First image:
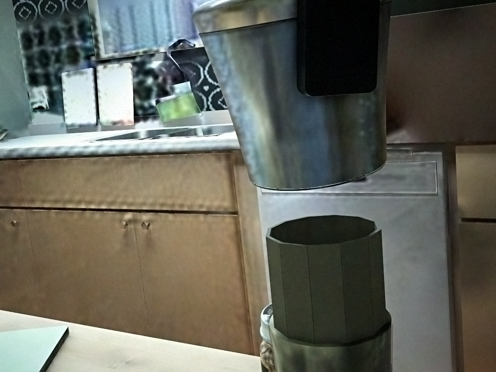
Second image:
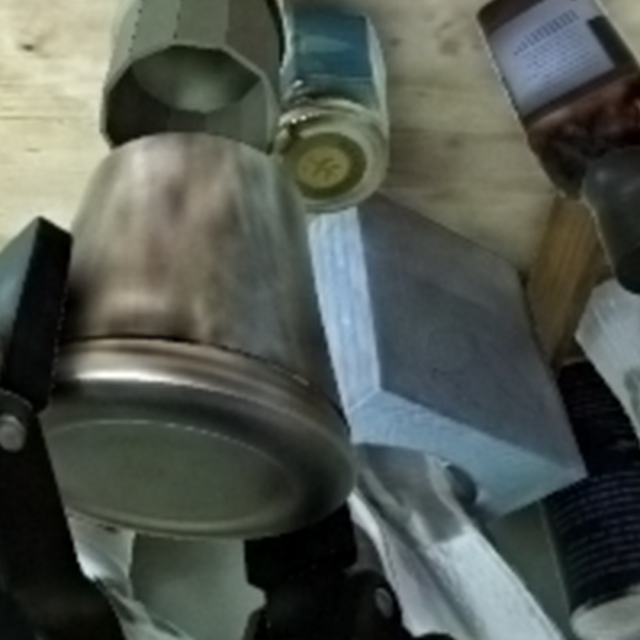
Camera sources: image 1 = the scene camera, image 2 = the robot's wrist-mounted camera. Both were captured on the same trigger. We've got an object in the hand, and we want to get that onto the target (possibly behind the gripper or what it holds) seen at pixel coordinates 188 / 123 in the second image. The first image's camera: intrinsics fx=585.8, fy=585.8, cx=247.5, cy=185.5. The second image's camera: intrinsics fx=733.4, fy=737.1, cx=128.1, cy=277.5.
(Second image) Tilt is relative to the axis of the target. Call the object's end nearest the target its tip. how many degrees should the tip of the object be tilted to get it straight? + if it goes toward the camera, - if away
-7°

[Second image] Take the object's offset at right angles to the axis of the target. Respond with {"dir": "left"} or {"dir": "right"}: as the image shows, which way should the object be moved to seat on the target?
{"dir": "left"}

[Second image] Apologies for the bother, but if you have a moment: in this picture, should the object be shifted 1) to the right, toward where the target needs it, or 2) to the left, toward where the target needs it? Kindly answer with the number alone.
2

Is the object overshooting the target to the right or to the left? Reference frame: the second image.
right

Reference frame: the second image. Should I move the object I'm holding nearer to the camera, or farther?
I should move it nearer.
